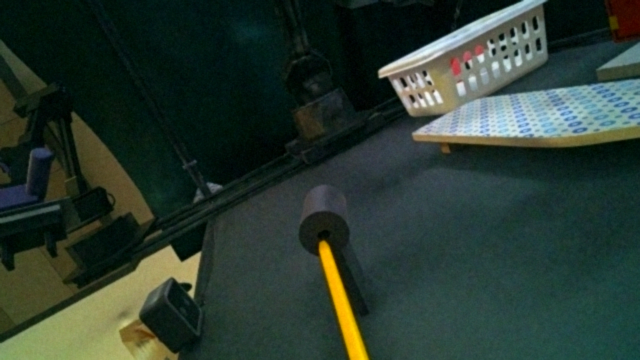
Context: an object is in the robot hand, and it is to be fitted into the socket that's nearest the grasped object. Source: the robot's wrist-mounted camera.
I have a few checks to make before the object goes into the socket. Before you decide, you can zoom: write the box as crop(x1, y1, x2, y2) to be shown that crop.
crop(250, 190, 350, 290)
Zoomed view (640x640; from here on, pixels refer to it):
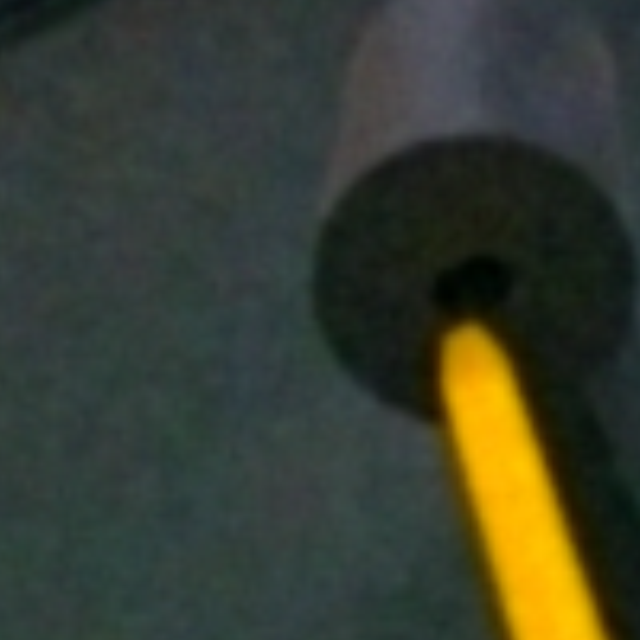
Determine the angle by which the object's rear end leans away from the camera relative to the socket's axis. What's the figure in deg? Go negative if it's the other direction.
0
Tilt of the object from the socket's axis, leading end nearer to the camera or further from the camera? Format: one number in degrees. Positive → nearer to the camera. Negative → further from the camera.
0
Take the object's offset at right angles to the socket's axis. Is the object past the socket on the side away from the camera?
Yes
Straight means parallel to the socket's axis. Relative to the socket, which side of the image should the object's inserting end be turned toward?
Right
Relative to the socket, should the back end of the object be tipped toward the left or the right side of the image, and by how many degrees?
Toward the left side, 10 degrees
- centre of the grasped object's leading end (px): (461, 330)
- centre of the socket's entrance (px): (473, 285)
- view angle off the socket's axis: 26°
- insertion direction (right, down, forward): [0.03, -0.29, 0.96]
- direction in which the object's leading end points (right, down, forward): [-0.14, -0.30, 0.94]
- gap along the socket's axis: 1.1 mm
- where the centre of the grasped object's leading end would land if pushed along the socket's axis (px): (461, 325)
